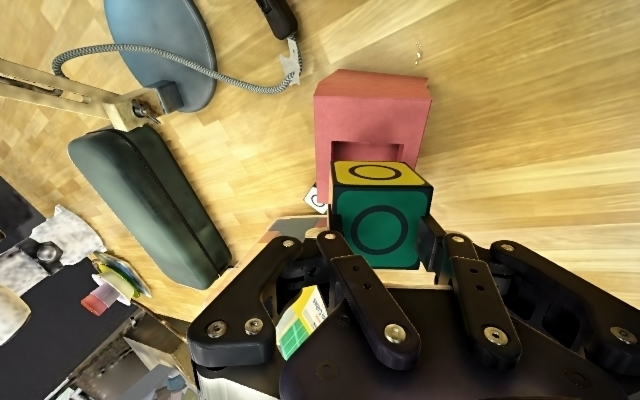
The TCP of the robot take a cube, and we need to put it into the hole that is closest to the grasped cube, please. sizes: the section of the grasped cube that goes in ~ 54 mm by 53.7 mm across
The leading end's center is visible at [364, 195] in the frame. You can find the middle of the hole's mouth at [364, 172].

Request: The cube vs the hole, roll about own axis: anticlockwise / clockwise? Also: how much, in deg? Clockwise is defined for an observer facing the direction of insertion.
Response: 1 degree clockwise
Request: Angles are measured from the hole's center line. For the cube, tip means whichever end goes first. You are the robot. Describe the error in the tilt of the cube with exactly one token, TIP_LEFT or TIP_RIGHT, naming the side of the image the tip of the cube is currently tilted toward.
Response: TIP_LEFT
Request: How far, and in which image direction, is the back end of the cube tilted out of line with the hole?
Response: 8° to the right
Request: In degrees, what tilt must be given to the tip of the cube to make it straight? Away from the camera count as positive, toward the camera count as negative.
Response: -18°
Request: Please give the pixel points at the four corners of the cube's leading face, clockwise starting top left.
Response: [329, 160], [405, 161], [396, 228], [327, 227]
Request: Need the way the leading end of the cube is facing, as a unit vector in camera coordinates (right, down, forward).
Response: [0.01, -0.37, 0.93]
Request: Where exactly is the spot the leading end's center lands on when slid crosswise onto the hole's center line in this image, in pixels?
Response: [363, 194]
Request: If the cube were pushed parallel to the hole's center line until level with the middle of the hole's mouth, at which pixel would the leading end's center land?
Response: [365, 173]
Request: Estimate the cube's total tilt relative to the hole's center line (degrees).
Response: 20
